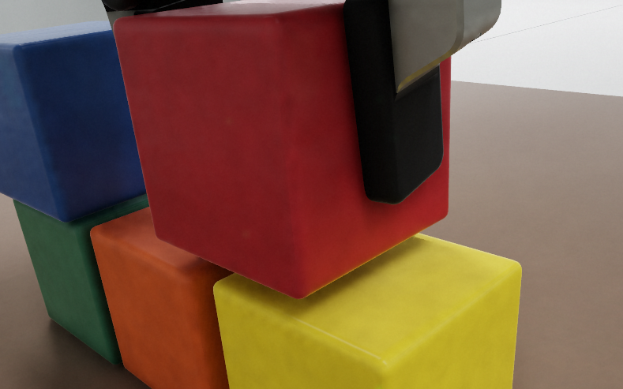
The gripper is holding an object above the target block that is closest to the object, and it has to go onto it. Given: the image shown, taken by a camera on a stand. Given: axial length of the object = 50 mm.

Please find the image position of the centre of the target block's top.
(364, 271)

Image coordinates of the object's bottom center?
(300, 229)

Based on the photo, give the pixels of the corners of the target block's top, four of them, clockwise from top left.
(208, 281), (354, 211), (525, 260), (382, 366)

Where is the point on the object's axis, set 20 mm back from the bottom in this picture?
(292, 147)

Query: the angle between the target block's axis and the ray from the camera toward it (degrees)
62

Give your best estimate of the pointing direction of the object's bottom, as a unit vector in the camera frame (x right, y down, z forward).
[0.09, 0.90, 0.43]

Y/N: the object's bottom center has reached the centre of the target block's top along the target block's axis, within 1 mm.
No

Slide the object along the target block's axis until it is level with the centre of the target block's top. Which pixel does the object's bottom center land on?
(302, 253)

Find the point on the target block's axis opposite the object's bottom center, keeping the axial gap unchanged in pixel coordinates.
(363, 246)

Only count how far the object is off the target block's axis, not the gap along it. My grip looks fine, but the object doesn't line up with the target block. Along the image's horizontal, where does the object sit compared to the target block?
To the left of it.

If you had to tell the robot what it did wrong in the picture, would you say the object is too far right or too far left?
I'd say it's too far left.

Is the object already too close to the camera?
No

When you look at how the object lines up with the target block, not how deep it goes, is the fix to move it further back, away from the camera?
No

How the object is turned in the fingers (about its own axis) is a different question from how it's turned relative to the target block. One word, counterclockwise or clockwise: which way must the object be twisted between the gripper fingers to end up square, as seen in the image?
counterclockwise

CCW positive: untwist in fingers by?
+8°

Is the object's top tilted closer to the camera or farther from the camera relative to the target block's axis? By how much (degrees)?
0°

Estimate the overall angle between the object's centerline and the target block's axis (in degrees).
0
